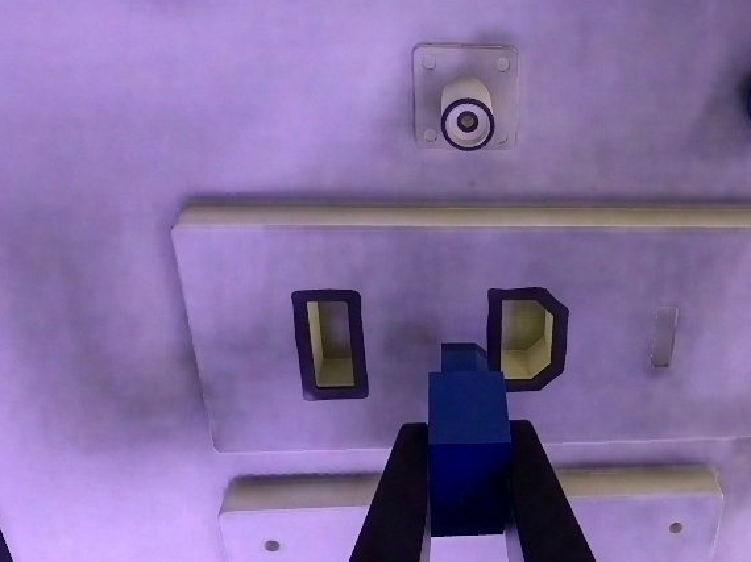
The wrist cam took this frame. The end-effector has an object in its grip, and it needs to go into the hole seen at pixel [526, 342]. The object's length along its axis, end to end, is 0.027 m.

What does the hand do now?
Swing the object's tail end 6° closer to the camera, pivoting on its leading end. Move the object 12.4 mm right and 0.9 mm farther from the camera. Then guide it straight in.
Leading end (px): (463, 378)
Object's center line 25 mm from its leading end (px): (467, 483)
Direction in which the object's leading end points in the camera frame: [-0.12, -0.59, 0.80]
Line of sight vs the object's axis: 40°
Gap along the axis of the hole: 11.7 mm
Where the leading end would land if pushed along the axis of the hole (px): (462, 344)
